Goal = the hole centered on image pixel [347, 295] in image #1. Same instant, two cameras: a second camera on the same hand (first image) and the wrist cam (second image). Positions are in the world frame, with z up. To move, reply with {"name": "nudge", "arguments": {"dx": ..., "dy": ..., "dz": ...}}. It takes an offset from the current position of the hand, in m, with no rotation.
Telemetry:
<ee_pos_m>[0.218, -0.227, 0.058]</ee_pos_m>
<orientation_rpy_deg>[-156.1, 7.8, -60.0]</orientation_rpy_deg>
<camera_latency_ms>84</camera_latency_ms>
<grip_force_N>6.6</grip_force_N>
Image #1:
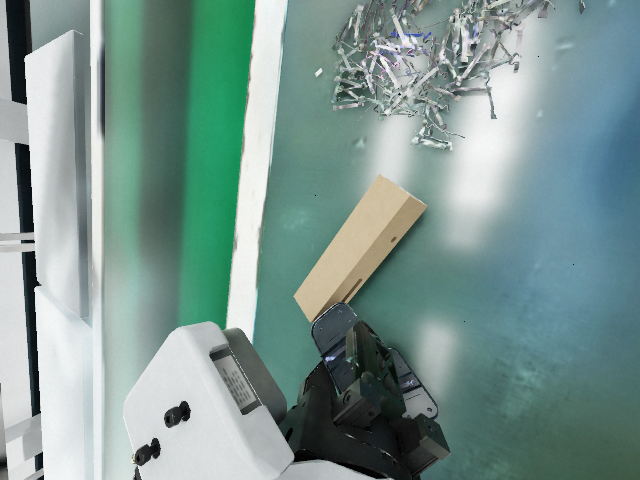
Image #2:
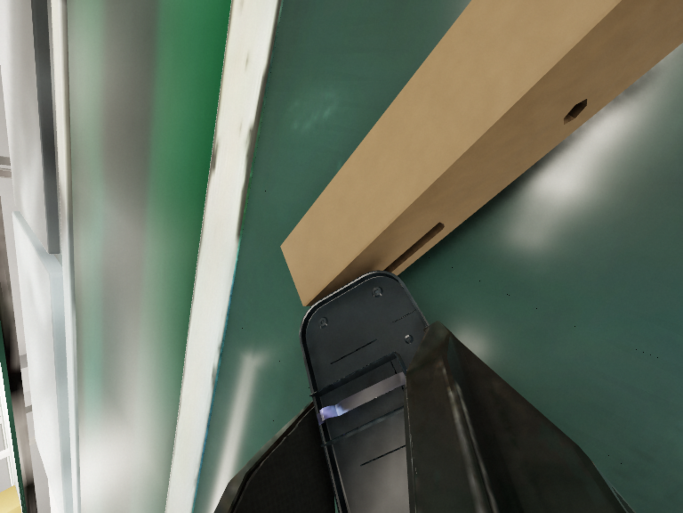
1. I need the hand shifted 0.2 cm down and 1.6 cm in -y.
{"name": "nudge", "arguments": {"dx": 0.000, "dy": -0.016, "dz": -0.002}}
